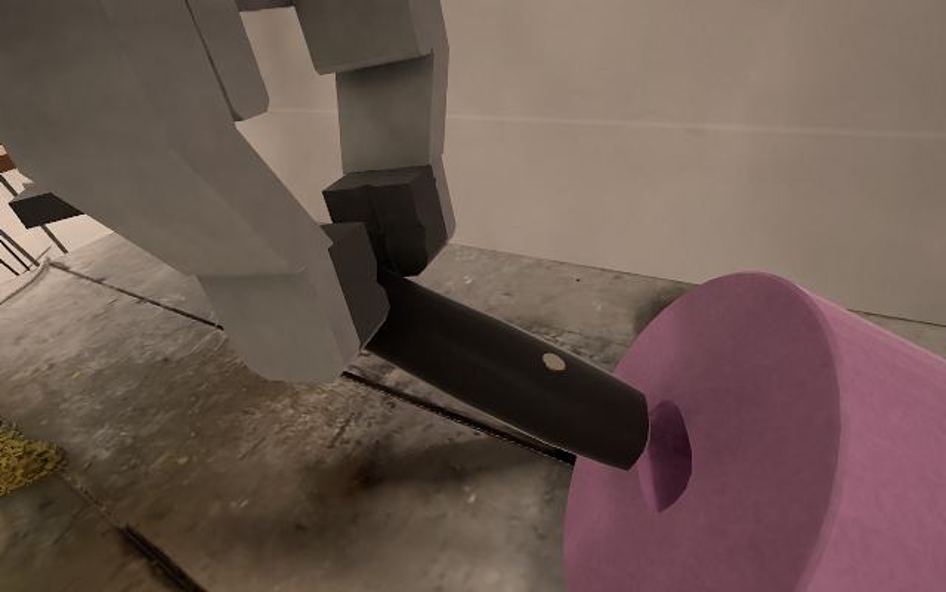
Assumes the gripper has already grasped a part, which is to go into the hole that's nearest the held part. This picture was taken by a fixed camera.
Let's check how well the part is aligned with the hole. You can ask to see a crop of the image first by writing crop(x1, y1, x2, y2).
crop(340, 172, 760, 592)
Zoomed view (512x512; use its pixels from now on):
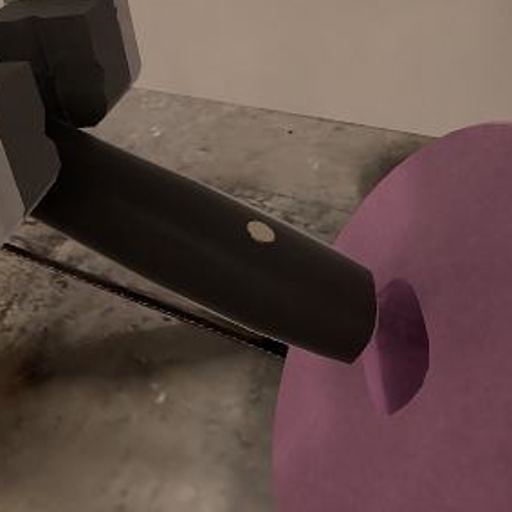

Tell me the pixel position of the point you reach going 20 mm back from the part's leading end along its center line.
(239, 258)

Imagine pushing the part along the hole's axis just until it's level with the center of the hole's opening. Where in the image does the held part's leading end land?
(402, 337)

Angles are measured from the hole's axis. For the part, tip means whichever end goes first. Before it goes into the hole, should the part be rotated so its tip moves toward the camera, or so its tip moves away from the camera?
It should be rotated so its tip moves away from the camera.

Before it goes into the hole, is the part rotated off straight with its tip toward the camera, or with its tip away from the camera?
It's rotated with its tip toward the camera.

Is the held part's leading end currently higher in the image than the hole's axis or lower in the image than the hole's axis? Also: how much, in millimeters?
1.1 mm higher

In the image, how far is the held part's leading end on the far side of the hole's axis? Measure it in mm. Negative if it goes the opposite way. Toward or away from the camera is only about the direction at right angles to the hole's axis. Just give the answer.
-2.1

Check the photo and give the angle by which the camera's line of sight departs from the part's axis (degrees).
71

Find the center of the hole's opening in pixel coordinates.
(392, 341)

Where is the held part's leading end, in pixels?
(368, 322)

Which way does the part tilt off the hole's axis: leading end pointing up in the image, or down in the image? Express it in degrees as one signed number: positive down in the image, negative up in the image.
2

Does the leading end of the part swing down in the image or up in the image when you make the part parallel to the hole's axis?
up

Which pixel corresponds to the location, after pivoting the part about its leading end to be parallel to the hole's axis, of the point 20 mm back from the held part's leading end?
(241, 265)

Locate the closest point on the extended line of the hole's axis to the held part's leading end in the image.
(359, 326)

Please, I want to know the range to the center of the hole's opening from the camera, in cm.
9.9 cm
